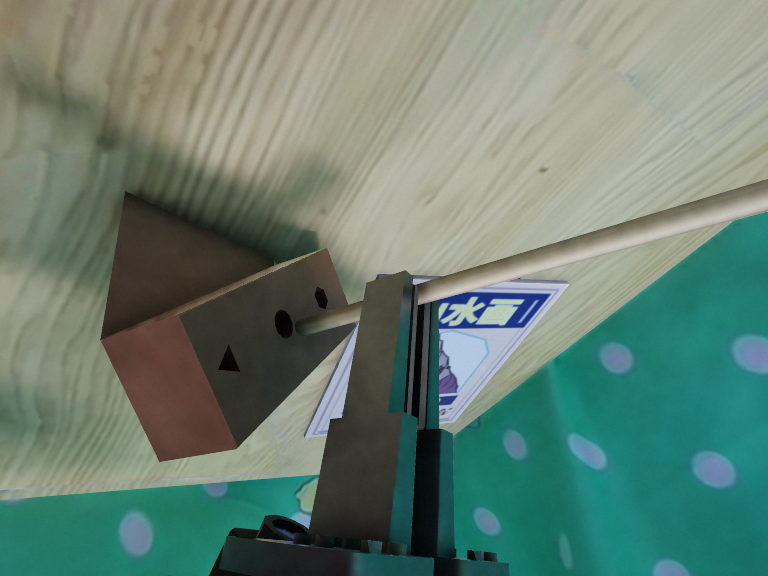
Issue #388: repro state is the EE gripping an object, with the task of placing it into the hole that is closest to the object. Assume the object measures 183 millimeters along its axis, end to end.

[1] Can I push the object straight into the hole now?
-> Not yet. Tilt the object's tail end 13° away from the camera, pivoting on its leading end. Shift the object 3.1 mm up in the image and 4.0 mm towards the camera. Then slide it straight in.
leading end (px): (299, 328)
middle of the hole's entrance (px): (283, 324)
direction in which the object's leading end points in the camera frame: [-0.79, 0.25, 0.56]
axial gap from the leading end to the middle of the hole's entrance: 3.7 mm
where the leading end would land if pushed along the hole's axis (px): (291, 330)
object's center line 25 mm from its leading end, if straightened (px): (357, 312)
